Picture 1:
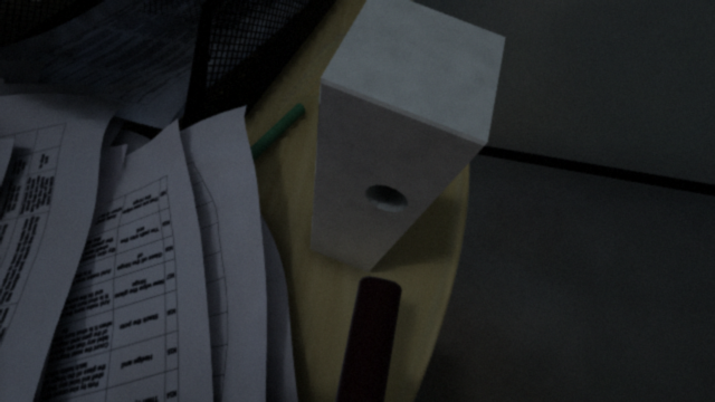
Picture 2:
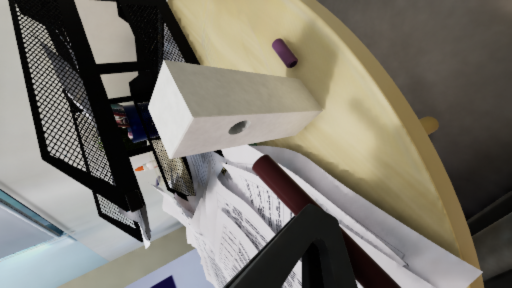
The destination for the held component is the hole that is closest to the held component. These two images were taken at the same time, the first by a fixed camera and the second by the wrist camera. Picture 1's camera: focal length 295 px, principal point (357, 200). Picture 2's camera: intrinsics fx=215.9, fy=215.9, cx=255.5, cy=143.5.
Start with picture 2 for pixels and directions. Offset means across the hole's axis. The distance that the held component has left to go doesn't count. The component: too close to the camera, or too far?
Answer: Too close
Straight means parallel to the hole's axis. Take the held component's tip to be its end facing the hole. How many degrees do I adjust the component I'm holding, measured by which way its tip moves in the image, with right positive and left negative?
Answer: 14°
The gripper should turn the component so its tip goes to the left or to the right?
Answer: So the tip goes to the right.
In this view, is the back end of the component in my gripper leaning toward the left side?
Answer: No
